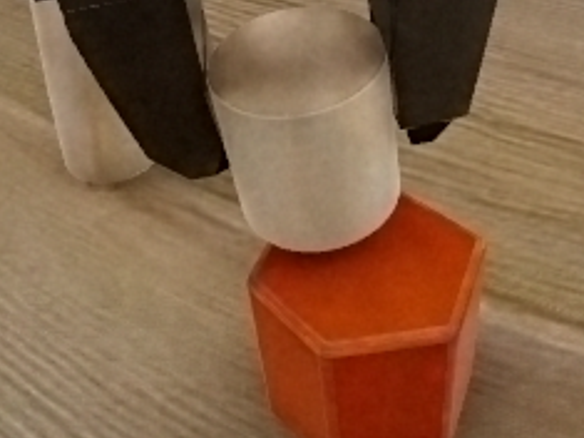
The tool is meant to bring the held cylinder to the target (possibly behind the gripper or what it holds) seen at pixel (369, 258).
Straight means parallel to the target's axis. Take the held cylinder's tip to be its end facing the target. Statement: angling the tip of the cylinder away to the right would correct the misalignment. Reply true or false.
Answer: false
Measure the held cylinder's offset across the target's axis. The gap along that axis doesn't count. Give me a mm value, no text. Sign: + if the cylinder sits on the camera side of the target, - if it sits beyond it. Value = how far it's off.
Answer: -13
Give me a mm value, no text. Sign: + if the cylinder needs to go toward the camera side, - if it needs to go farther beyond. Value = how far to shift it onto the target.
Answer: 13
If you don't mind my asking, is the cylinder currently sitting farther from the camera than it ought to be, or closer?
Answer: farther
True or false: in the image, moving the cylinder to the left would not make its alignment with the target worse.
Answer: False
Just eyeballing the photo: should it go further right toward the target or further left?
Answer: It should go further right.
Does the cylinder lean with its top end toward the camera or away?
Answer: toward
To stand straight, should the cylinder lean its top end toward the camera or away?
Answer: away
